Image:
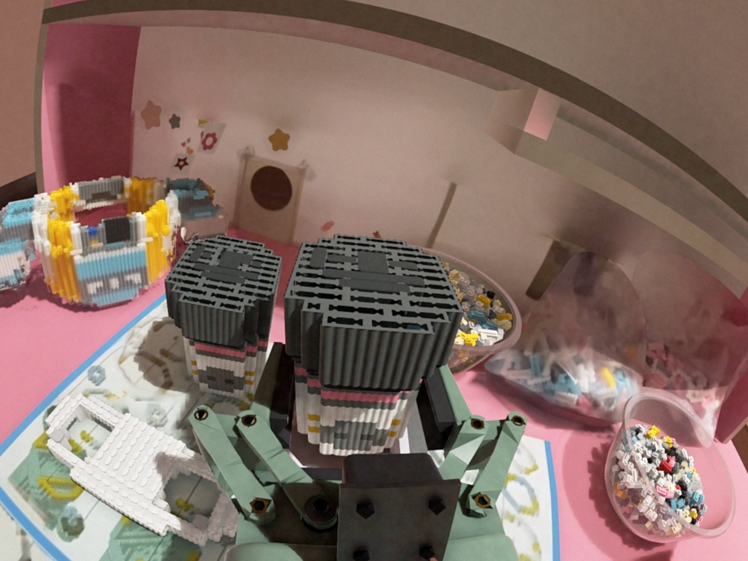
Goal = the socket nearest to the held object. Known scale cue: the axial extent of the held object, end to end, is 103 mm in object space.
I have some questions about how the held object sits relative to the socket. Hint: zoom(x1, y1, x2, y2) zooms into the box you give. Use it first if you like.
zoom(170, 120, 570, 520)
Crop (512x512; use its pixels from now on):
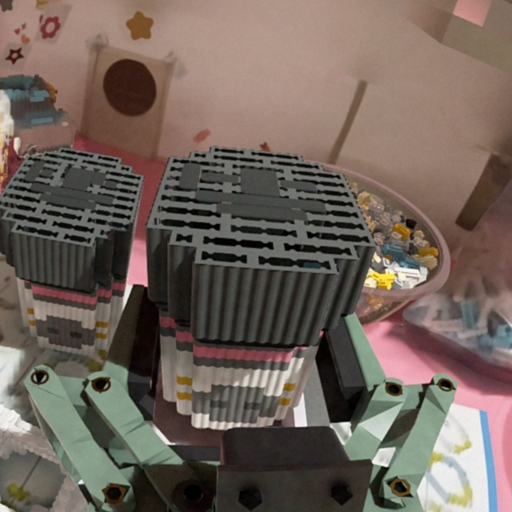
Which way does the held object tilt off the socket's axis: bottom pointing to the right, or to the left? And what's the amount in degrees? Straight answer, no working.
right, 9°
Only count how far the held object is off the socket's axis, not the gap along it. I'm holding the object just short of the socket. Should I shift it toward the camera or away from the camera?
I should shift it toward the camera.
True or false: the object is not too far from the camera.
False
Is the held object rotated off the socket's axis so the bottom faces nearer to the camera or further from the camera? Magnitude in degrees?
nearer, 1°
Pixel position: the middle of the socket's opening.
(226, 407)
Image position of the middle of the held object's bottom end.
(231, 385)
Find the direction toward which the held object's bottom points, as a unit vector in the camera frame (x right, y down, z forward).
[-0.13, 0.88, 0.47]
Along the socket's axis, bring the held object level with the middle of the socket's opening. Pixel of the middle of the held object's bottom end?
(228, 392)
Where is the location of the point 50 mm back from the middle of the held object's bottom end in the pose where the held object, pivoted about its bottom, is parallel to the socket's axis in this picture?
(260, 312)
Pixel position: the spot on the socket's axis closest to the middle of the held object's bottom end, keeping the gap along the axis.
(229, 400)
